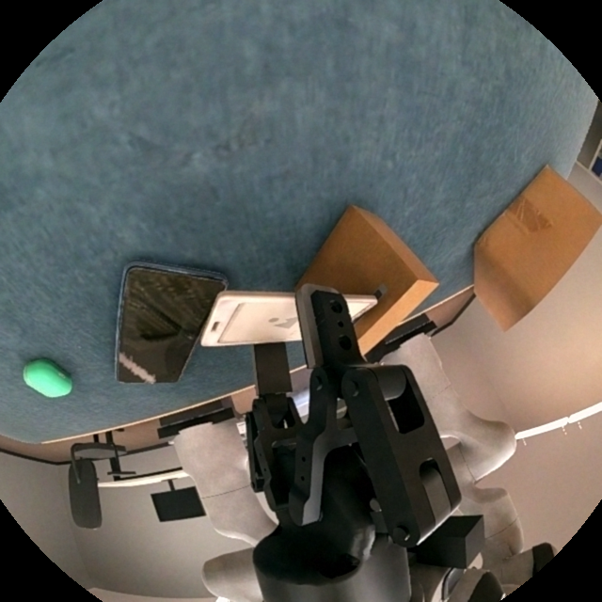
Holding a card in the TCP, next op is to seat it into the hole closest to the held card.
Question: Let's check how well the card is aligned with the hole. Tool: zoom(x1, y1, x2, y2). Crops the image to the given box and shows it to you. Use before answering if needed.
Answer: zoom(130, 200, 410, 480)
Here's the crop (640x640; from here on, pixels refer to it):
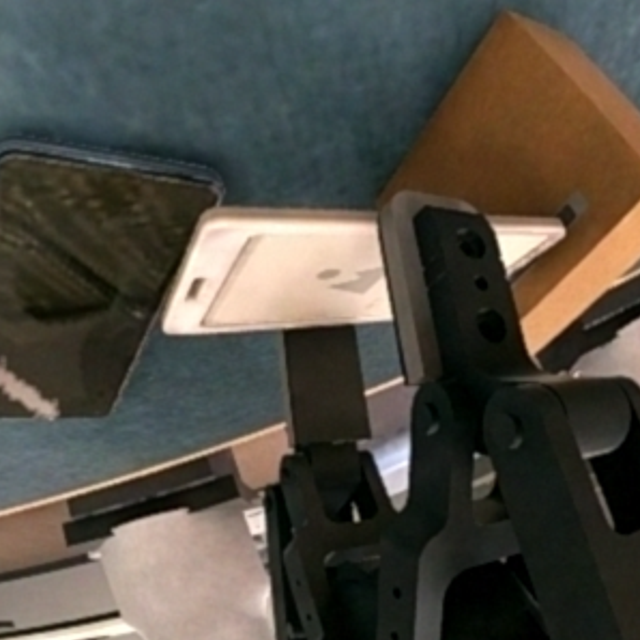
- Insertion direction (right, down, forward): [0.80, 0.01, 0.60]
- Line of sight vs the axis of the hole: 41 degrees
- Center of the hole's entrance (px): (513, 273)
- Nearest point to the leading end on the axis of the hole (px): (506, 273)
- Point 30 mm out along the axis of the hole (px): (439, 277)
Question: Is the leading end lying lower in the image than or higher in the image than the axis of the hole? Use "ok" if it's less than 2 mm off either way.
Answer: ok
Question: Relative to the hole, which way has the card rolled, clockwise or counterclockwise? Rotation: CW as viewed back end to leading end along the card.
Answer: Clockwise
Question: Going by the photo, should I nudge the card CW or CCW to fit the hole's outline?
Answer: Nudge it 12° CCW.
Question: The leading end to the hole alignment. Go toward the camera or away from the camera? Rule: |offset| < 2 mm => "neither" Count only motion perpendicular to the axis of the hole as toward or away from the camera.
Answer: neither
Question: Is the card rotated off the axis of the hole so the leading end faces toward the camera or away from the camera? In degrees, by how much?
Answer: Toward, 4 degrees
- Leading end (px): (504, 271)
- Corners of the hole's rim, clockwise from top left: (567, 202), (577, 216), (466, 332), (459, 319)
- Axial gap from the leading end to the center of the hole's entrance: 3.1 mm
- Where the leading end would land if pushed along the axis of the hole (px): (511, 271)
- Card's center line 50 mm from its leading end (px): (356, 277)
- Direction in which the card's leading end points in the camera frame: [0.84, 0.01, 0.54]
